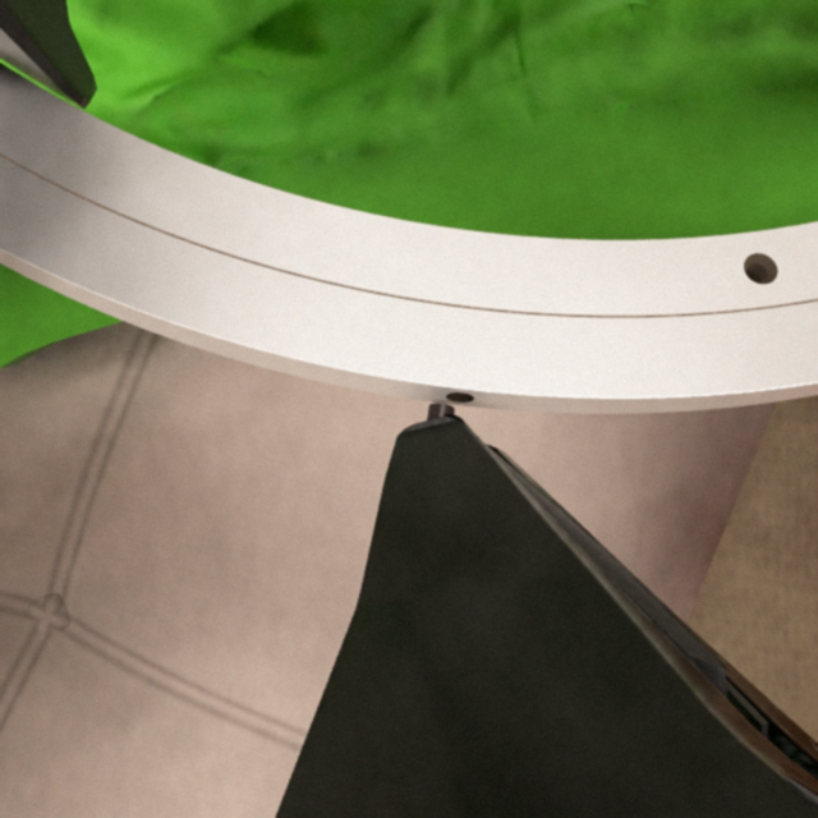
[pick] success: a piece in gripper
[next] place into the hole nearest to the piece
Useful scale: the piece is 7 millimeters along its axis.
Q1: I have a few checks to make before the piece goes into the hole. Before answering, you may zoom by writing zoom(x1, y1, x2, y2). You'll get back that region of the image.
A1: zoom(380, 320, 510, 450)
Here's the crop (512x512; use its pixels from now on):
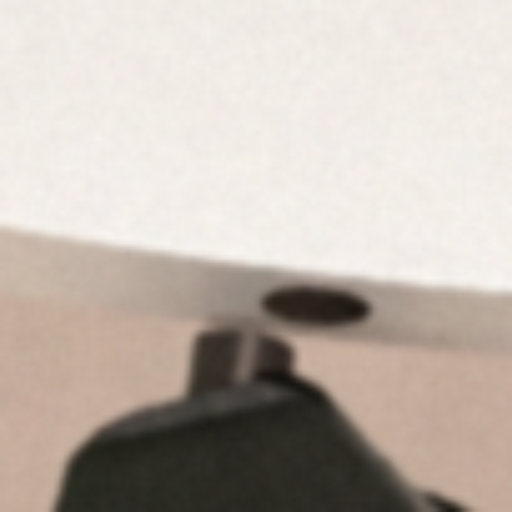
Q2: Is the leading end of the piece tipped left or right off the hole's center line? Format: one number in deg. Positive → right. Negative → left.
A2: +2.1
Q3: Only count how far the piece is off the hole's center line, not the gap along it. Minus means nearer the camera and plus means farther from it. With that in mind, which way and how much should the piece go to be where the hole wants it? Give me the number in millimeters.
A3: -2 mm
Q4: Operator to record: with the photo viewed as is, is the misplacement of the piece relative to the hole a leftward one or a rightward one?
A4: Leftward
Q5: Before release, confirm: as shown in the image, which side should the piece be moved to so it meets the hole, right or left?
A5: Right
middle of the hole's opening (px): (316, 306)
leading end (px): (244, 346)
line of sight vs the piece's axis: 70.9 degrees
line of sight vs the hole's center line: 69.8 degrees
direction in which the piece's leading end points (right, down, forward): [0.13, -0.94, 0.32]
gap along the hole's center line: 1 mm
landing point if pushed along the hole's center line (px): (246, 318)
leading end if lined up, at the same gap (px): (313, 335)
